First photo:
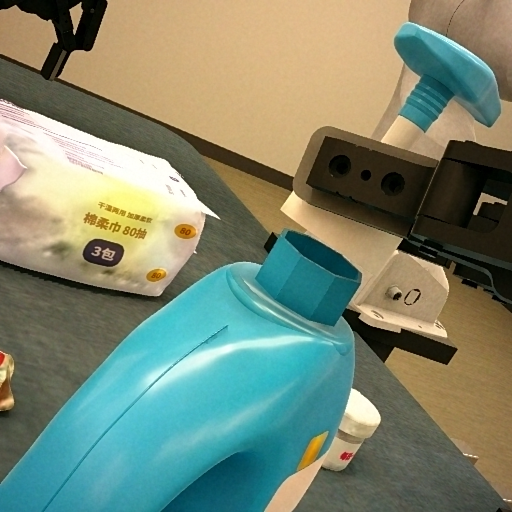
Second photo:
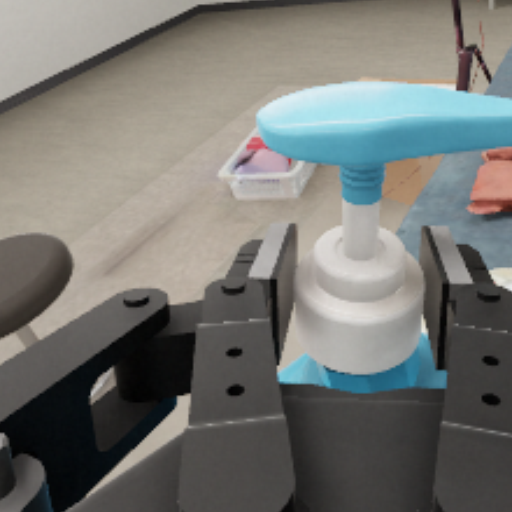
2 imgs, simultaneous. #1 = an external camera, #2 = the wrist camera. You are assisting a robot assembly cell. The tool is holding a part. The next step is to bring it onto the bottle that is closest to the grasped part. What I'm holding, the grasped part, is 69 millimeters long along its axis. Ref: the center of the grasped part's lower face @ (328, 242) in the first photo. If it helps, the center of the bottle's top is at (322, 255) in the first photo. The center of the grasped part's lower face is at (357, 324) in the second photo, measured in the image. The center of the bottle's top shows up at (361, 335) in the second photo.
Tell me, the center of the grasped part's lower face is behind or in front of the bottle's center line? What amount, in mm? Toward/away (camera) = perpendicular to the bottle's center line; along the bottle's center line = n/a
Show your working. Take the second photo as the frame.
The second photo: bottom at (357, 324), bottle at (361, 335)
The first photo: bottom at (328, 242), bottle at (322, 255)
Let g be the gap along the axis, d the offset away from the second photo's camera, and s the offset to the right in the second photo
s ≈ -0.3 mm
In the second photo it looks 3.2 mm out along the axis: 0.7 g + 0.72 d = 3.2
In the first photo it looks -0.3 mm across the axis (right is positive): -0.97 d + 0.23 s = -0.3
Solving: g = 4.3 mm, d = 0.2 mm
Answer: behind, 0.2 mm
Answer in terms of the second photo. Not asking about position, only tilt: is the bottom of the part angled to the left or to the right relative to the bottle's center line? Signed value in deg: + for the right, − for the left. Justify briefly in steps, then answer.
Bottom at (357, 324)
50 mm back along its center line: (362, 169)
If it were straight, that would be at (320, 174)
The difference has a component of 41.9 px to the right
At about 4.2 px/mm, that's 41.9 / 4.2 = 10.0 mm
Its back end leans asin(10.0 / 50) = 12° that way, so its bottom points to the left
Answer: -12
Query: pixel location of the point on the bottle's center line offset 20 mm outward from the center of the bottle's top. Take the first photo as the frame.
(356, 199)
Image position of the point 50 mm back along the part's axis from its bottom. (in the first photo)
(425, 104)
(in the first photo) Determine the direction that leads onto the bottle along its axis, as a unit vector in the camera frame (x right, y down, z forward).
[-0.49, 0.83, 0.27]
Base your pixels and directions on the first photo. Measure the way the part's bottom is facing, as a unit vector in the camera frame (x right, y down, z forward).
[-0.57, 0.82, 0.09]
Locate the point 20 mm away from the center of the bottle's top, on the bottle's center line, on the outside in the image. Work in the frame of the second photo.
(348, 283)
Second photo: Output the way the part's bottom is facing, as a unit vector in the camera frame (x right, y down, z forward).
[0.01, 0.86, 0.51]
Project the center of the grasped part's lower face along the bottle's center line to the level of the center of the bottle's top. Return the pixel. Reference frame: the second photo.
(360, 335)
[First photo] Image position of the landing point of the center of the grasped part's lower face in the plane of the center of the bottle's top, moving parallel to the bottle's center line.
(321, 254)
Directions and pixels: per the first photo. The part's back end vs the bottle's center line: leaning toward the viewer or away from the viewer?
away
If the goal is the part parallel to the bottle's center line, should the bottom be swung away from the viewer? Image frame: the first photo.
yes
